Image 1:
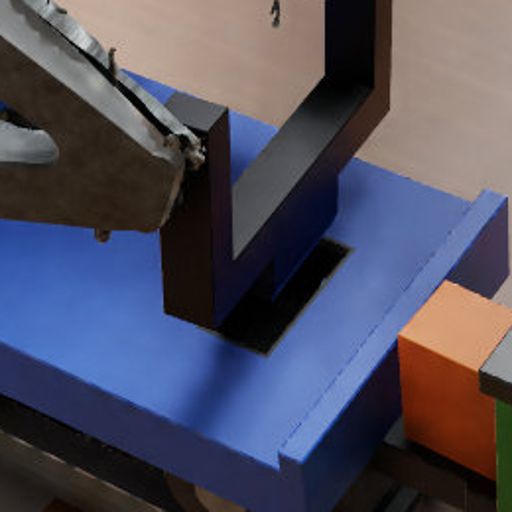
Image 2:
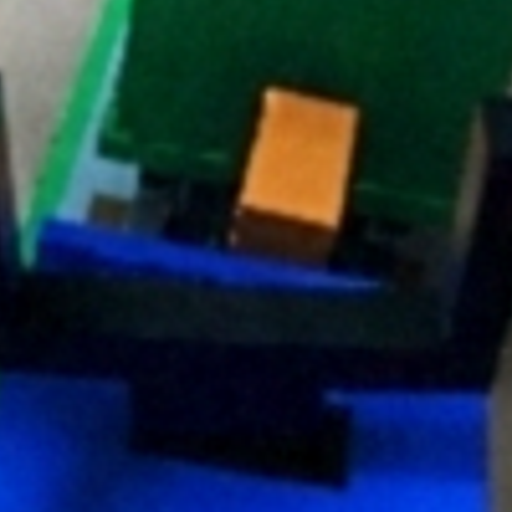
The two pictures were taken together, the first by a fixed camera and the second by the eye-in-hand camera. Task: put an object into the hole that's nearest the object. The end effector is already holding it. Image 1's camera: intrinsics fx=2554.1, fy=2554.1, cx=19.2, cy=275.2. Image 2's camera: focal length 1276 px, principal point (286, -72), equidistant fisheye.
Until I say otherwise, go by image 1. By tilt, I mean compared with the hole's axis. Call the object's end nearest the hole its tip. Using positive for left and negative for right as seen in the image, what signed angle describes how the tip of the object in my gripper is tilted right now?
4°
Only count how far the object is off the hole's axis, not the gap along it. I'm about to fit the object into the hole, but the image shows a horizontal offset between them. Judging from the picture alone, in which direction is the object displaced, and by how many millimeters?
Right, 1.2 mm.
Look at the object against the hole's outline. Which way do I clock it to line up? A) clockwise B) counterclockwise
A
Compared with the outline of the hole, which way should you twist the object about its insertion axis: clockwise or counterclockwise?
Twist it clockwise.
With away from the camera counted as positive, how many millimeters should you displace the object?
-2.3 mm
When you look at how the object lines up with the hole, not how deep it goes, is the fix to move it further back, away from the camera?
No
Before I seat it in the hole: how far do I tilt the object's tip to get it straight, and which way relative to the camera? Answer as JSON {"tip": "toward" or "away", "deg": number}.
{"tip": "away", "deg": 6}
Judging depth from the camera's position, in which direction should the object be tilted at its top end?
Toward the camera's position
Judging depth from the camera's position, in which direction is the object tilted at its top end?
Away from the camera's position
